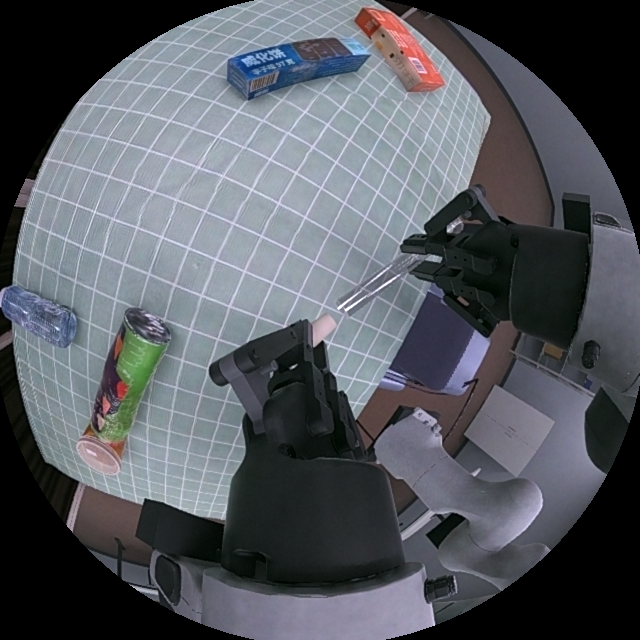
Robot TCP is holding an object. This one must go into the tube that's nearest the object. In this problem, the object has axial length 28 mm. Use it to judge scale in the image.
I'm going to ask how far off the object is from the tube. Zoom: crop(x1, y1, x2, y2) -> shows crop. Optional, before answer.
crop(270, 270, 370, 370)
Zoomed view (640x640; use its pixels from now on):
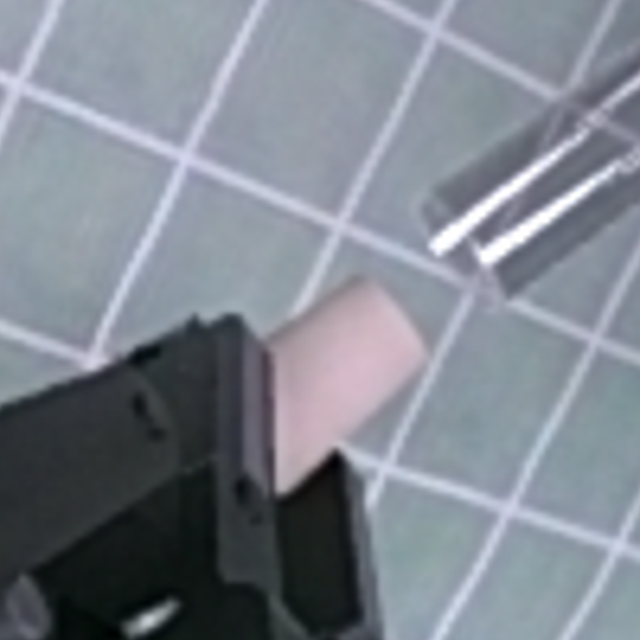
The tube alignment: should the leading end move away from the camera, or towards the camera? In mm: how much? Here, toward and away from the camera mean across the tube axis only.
Unclear from this view: probably between 7.0 mm towards and 8.0 mm away. A closer look or another angle would help.
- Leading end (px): (395, 315)
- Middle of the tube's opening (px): (454, 255)
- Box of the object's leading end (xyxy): [360, 270, 432, 359]
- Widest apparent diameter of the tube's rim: 123 px
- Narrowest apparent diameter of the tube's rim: 31 px
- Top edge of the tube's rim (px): (417, 204)
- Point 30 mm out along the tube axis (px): (279, 382)
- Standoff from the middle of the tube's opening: 11.7 mm
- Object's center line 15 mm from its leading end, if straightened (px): (307, 379)
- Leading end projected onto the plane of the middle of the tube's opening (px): (463, 266)
